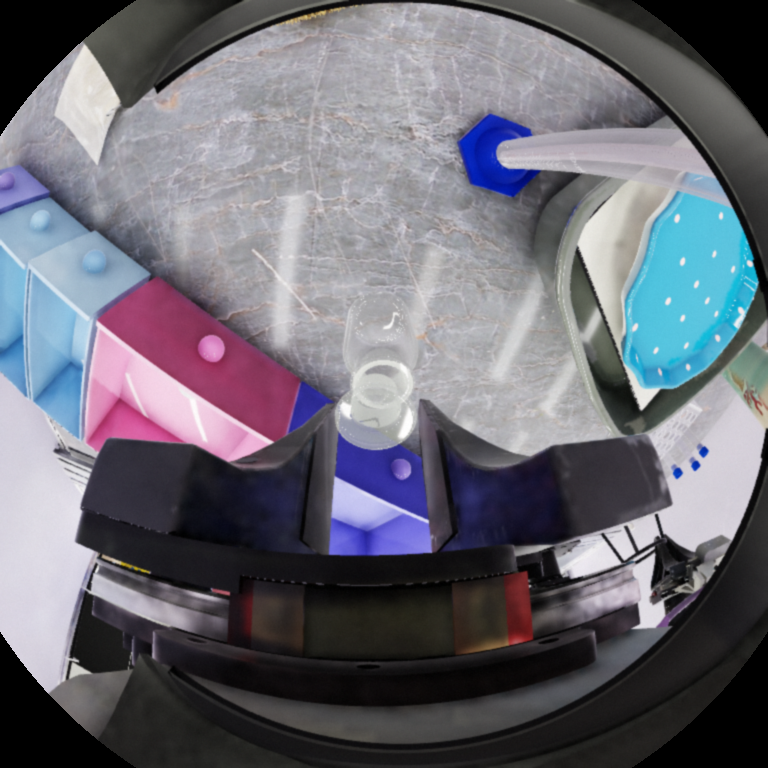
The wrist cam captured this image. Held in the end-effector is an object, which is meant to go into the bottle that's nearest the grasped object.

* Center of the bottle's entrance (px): (383, 385)
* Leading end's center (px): (375, 392)
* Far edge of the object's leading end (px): (376, 409)
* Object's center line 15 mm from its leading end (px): (375, 409)
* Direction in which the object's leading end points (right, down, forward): [-0.03, -0.54, 0.84]
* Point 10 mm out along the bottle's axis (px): (383, 397)
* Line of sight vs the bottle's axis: 37 degrees
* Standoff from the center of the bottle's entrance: 0.21 cm
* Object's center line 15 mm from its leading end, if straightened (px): (376, 411)
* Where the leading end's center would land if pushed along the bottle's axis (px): (375, 389)
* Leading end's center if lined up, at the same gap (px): (383, 387)
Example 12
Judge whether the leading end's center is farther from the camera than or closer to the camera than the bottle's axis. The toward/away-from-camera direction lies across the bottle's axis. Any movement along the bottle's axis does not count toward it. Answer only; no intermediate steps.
Farther
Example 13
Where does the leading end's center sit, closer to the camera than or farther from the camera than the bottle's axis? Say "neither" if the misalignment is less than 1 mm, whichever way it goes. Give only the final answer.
Farther
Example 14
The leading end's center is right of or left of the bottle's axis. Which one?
Left
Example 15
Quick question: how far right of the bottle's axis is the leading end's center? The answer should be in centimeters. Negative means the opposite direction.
-0.40
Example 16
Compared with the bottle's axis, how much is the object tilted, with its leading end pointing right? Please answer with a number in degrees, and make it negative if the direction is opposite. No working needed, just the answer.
1
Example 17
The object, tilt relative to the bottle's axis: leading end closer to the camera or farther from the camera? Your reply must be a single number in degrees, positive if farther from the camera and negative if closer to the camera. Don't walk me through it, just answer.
4
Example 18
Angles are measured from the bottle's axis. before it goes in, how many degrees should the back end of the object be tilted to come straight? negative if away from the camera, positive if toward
-4°
